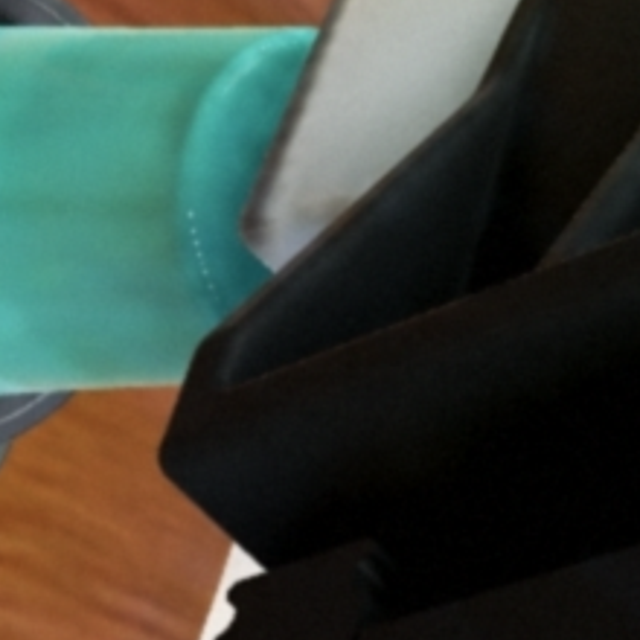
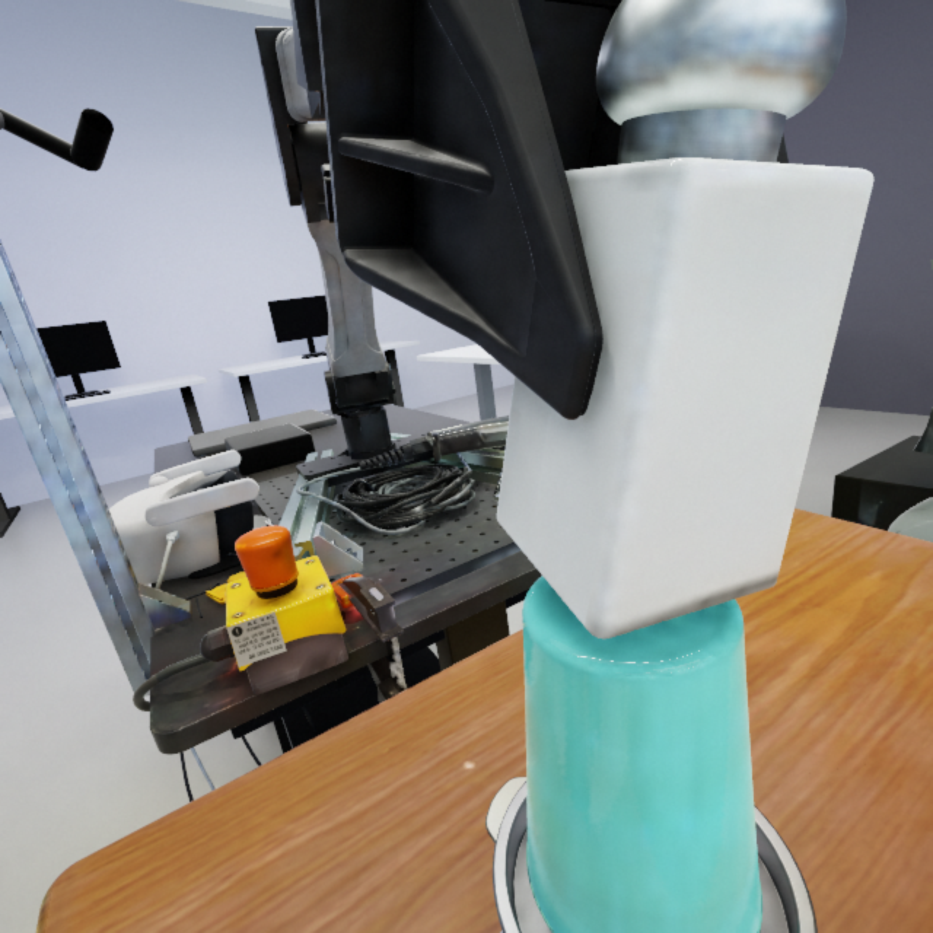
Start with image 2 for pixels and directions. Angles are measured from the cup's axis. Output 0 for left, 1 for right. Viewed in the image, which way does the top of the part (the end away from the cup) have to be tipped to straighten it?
0
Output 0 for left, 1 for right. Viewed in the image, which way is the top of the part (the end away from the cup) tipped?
1
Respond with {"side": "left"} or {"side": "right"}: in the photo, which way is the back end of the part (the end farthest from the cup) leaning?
{"side": "right"}
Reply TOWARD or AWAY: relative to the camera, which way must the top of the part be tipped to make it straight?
AWAY
